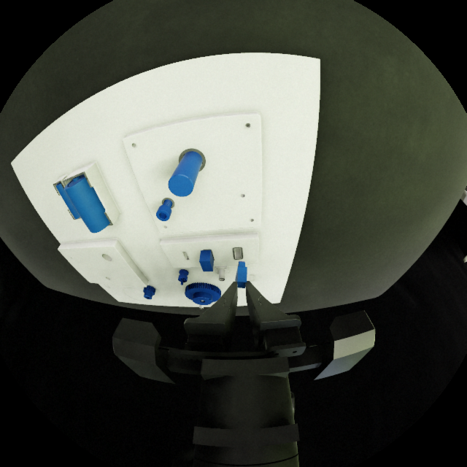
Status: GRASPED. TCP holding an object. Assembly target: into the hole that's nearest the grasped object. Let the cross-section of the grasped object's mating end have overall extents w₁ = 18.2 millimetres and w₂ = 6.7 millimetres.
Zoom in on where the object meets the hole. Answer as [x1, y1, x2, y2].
[180, 220, 280, 320]
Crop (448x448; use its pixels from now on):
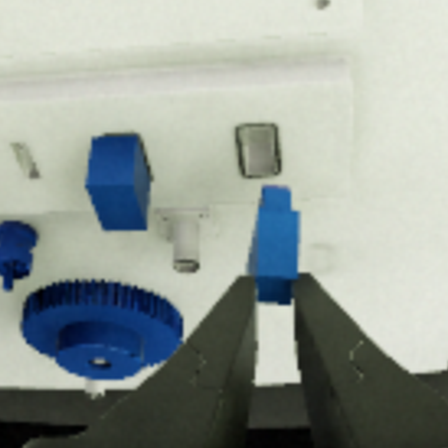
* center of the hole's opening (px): [258, 151]
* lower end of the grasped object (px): [270, 212]
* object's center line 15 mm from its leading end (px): [272, 256]
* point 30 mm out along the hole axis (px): [262, 246]
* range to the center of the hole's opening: 21.5 cm
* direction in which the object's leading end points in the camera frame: [0.00, -0.54, 0.84]
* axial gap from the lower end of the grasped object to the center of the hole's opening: 21.6 mm
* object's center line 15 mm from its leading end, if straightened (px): [273, 264]
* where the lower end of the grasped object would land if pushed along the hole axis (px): [267, 145]
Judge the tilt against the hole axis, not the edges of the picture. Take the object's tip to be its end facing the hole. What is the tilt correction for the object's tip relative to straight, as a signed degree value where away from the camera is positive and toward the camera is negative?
-12°
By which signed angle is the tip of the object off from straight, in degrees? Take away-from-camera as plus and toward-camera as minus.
+12°
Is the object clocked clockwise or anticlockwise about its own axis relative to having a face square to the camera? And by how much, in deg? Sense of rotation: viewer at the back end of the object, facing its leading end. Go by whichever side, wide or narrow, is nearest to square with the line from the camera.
clockwise, 11°
